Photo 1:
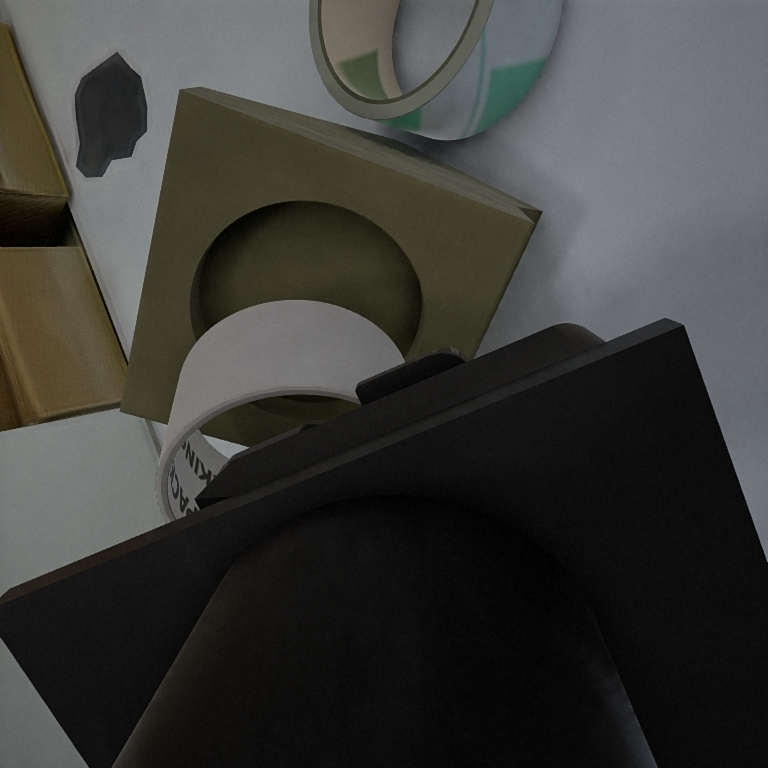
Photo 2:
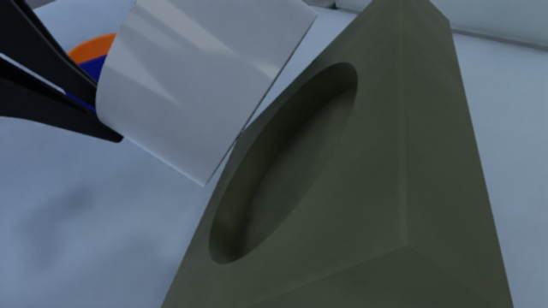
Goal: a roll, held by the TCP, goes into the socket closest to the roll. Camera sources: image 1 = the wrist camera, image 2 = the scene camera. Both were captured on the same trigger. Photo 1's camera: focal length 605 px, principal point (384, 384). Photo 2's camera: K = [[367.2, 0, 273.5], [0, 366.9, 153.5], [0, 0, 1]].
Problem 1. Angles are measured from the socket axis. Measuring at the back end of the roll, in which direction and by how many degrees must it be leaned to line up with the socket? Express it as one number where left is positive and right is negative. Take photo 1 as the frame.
+7°
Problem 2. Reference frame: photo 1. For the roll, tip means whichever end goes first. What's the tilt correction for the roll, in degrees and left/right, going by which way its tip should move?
7° right
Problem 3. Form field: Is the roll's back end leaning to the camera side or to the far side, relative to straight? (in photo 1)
The back end leans 7° to the far side.
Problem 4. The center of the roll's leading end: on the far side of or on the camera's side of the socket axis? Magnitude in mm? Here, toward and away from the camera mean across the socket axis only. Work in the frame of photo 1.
far side, 27 mm
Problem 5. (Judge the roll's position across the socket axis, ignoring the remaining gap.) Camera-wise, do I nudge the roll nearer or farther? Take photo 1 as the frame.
nearer
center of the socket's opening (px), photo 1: (308, 320)
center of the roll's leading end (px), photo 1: (297, 400)
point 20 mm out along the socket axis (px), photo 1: (303, 342)
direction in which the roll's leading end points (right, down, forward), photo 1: [-0.13, -0.60, 0.79]
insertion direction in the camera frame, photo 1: [-0.03, -0.47, 0.88]
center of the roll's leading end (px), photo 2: (260, 102)
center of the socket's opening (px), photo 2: (274, 156)
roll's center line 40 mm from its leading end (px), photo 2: (178, 47)
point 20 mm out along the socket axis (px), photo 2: (229, 125)
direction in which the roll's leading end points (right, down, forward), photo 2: [0.83, 0.55, 0.10]
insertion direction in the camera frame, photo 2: [0.79, 0.55, 0.28]
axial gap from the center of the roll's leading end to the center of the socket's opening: 12 mm
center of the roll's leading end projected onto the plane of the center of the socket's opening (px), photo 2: (282, 118)
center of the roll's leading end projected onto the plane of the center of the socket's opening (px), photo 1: (300, 385)
